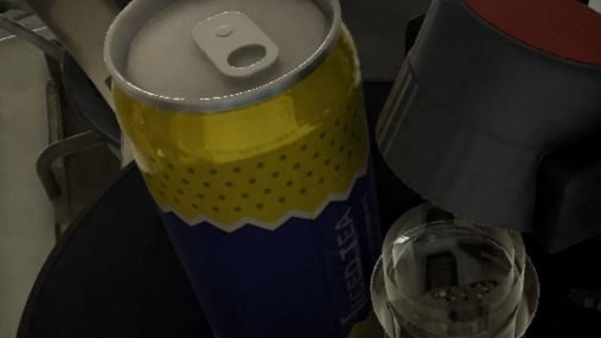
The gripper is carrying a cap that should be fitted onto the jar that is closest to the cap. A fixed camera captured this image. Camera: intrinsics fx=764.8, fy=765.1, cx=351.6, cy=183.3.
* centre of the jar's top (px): (452, 250)
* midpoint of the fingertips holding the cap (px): (464, 137)
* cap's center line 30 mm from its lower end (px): (535, 34)
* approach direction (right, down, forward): [0.11, 0.68, 0.73]
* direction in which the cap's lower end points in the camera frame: [-0.29, 0.78, 0.56]
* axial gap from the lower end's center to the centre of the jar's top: 26.4 mm
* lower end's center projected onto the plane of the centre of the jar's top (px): (473, 239)
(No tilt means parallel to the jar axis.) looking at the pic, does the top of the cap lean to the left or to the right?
right
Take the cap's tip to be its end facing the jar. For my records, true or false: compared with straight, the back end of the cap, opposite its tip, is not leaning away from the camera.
False
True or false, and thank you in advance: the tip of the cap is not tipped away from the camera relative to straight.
True
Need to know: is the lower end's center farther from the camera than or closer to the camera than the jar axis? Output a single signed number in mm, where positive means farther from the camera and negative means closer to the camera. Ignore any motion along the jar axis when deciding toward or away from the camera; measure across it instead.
3.2
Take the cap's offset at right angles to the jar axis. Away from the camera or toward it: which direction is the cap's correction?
Toward the camera.
